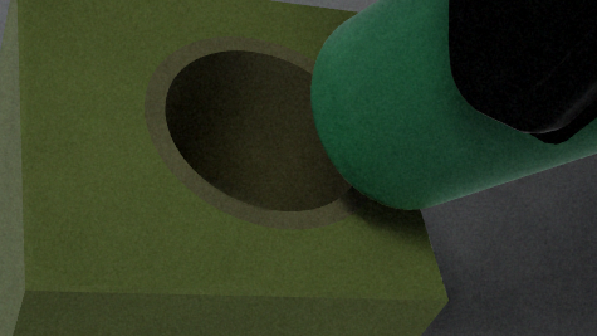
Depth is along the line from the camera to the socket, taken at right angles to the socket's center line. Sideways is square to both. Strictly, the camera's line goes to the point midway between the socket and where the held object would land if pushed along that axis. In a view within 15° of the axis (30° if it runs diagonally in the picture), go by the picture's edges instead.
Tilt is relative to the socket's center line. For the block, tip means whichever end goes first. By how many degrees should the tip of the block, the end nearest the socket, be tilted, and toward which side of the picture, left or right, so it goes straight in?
19° to the right

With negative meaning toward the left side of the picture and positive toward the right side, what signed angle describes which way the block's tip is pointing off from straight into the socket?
-19°

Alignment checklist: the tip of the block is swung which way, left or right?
left

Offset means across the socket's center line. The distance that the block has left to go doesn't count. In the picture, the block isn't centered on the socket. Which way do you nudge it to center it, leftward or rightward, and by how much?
Leftward, 16.1 mm

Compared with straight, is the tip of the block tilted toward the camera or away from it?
The tip is tilted 18° away from the camera.

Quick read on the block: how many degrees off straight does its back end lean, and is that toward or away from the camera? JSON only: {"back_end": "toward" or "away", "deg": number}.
{"back_end": "toward", "deg": 18}

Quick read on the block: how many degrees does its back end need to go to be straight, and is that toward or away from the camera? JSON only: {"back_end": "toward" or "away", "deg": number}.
{"back_end": "away", "deg": 18}
